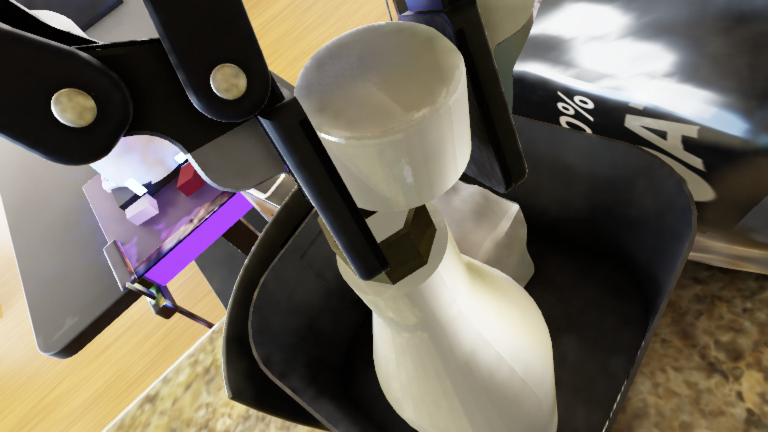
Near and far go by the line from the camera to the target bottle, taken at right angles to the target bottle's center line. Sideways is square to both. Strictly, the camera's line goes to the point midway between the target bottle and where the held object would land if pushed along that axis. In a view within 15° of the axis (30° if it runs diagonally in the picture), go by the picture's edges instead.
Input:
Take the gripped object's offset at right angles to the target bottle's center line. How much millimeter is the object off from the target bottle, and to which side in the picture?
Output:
11.5 mm to the right
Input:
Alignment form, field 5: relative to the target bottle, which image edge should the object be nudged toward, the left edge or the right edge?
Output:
Left edge
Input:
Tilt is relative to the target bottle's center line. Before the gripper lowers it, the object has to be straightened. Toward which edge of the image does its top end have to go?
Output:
Left
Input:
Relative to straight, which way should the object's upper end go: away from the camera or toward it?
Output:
Its upper end should go away from the camera.
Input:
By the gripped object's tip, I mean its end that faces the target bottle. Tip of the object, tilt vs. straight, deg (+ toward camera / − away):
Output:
-3°
